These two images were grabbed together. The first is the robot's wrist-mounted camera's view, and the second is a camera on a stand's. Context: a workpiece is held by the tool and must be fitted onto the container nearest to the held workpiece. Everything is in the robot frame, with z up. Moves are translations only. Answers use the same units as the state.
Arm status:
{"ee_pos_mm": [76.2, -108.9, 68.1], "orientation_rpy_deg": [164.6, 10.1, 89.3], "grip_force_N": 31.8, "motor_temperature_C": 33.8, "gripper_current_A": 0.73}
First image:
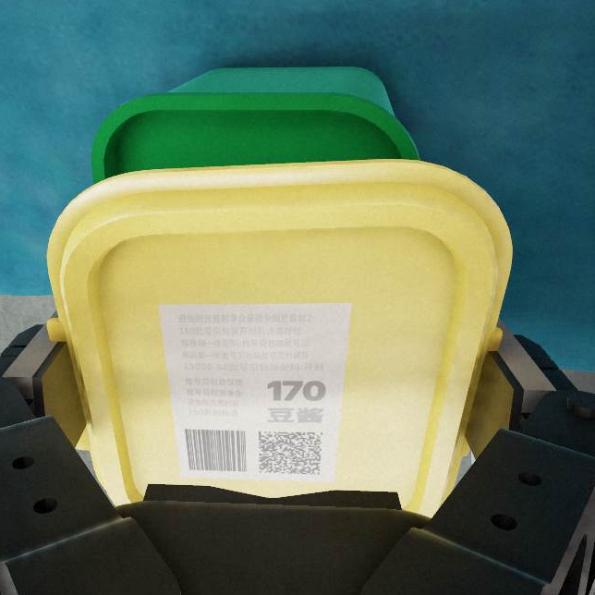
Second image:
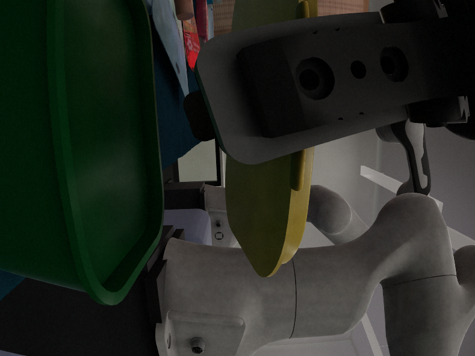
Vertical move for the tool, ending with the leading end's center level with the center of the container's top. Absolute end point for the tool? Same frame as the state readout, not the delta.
[76.2, -108.9, 33.7]
